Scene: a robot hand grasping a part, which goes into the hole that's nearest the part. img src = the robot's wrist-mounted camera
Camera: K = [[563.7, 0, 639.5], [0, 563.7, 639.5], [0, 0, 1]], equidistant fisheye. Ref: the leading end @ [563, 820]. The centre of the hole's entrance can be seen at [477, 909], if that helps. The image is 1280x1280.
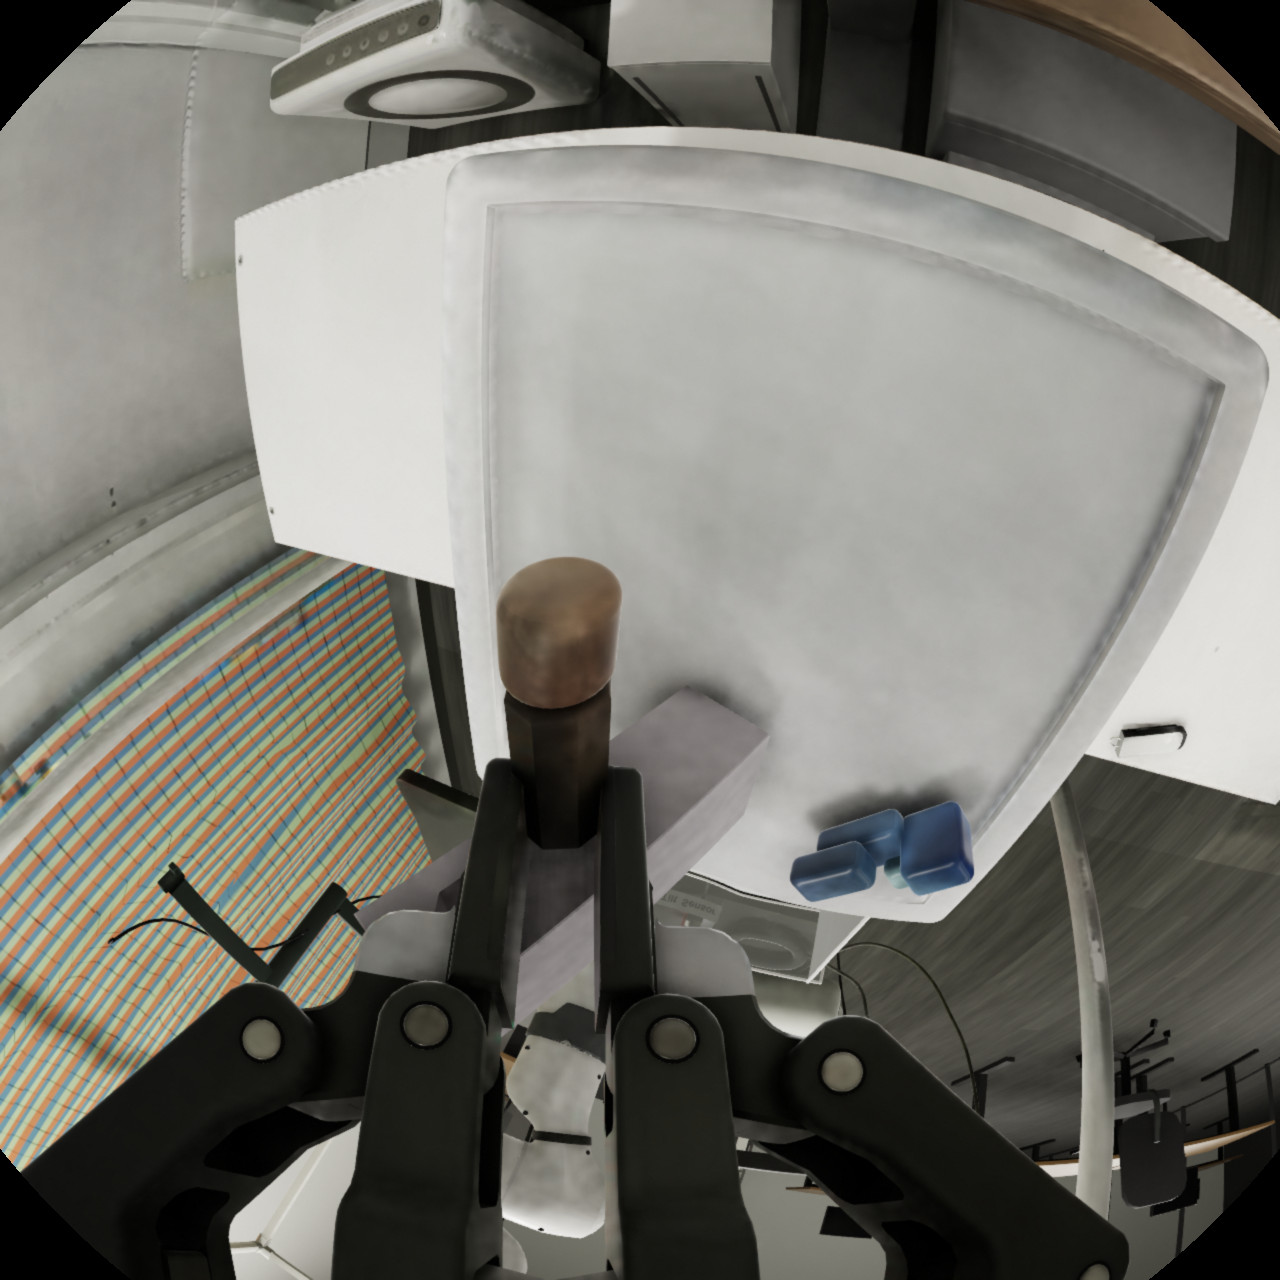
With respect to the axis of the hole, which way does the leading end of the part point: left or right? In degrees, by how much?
Right, 1.0°
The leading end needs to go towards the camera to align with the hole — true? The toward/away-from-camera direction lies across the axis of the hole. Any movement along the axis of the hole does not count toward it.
Yes
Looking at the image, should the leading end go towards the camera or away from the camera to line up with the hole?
Towards
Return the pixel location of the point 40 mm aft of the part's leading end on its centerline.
[553, 629]
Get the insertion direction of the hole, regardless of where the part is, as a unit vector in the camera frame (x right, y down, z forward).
[-0.07, 0.81, 0.58]
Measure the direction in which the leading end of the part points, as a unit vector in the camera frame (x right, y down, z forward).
[-0.06, 0.81, 0.58]
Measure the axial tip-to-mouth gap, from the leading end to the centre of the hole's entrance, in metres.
0.0116 m
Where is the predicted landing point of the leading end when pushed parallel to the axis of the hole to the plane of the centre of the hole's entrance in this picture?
[565, 856]
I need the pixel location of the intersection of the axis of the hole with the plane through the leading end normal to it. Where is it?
[466, 876]
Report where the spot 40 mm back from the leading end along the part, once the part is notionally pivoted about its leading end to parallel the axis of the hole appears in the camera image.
[558, 629]
